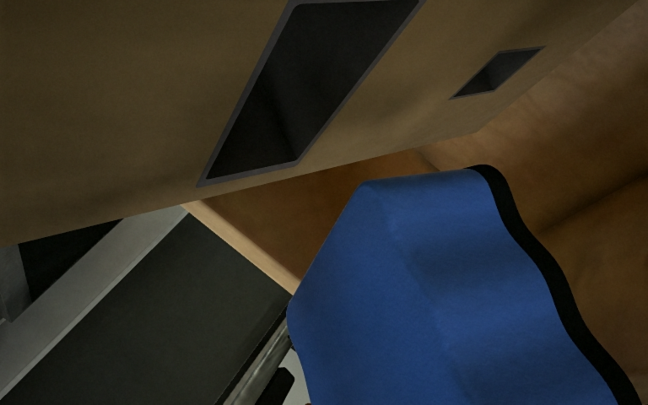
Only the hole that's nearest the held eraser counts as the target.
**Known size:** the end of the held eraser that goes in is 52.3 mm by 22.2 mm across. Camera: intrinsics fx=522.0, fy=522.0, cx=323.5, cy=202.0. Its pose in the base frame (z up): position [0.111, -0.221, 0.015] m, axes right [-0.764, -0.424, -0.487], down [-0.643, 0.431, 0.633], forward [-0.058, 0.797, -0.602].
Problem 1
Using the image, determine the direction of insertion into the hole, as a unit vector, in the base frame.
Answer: [0.87, 0.00, -0.50]

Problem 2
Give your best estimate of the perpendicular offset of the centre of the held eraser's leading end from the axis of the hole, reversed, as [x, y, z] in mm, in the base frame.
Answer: [0.3, -0.1, 0.5]

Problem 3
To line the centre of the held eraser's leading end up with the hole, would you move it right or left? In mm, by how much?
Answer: Left, 0.4 mm

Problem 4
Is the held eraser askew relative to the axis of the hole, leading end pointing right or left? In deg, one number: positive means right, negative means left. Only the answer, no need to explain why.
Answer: 3

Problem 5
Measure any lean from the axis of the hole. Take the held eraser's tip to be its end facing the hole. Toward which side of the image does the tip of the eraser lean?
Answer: Right

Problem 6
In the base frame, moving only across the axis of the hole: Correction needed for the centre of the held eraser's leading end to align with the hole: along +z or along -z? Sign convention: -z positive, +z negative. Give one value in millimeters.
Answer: -0.5

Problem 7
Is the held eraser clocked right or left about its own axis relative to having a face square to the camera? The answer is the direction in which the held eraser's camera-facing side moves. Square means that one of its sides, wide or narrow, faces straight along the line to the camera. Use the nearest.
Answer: Right

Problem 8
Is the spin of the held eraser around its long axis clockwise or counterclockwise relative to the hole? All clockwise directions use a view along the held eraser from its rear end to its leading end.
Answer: Counterclockwise

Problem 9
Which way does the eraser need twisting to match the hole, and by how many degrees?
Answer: Clockwise, 4°

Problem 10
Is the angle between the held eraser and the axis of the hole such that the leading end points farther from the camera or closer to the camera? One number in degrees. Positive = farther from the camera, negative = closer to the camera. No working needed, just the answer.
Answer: 14

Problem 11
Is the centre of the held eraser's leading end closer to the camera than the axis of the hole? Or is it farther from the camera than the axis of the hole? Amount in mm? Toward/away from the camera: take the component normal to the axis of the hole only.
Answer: Farther, 0.4 mm

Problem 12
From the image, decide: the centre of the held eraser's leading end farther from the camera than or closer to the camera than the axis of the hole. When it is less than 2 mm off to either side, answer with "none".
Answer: none

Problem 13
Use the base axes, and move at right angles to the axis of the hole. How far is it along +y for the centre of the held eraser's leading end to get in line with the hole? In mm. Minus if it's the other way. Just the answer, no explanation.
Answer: -0.1

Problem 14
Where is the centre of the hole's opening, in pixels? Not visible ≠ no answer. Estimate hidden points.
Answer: (296, 103)

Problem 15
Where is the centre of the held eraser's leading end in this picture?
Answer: (367, 242)

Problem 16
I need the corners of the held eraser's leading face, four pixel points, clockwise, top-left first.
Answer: (361, 169), (482, 156), (371, 287), (281, 307)

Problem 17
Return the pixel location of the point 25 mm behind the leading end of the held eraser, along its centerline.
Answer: (424, 374)

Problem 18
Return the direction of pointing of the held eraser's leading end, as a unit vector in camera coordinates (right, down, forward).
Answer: [-0.33, -0.82, 0.47]

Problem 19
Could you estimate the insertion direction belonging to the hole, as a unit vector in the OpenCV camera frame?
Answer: [-0.42, -0.87, 0.25]

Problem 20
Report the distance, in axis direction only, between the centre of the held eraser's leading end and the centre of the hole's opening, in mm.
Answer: 31.3 mm

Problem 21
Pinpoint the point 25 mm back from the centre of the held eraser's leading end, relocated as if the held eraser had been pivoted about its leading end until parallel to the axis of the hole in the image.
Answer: (431, 371)

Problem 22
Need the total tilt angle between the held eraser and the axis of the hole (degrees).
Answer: 14 deg
